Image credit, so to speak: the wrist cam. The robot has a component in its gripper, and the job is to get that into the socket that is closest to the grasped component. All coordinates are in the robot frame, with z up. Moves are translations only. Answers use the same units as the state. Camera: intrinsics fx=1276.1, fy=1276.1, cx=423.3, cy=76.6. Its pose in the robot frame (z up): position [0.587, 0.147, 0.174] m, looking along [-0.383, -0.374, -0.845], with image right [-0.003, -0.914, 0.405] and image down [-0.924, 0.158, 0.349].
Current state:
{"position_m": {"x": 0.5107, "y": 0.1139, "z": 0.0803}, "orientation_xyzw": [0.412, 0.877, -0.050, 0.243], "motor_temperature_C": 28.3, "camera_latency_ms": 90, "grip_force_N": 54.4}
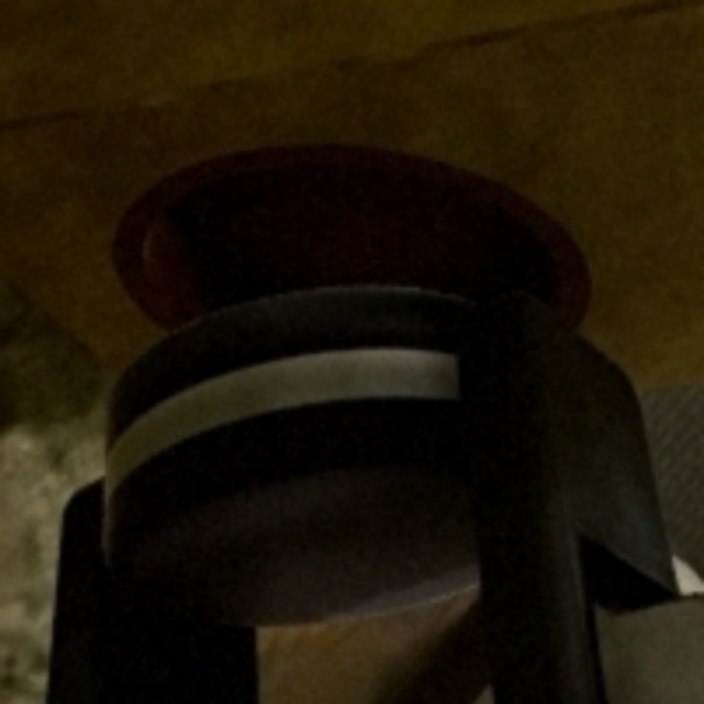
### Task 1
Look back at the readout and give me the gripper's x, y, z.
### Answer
{"x": 0.5107, "y": 0.1139, "z": 0.0803}
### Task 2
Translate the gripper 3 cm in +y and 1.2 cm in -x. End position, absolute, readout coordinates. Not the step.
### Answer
{"x": 0.4987, "y": 0.1439, "z": 0.0803}
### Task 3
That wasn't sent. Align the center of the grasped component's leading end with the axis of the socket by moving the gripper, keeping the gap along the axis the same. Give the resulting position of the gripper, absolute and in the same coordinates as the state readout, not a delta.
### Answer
{"x": 0.5089, "y": 0.1126, "z": 0.0799}
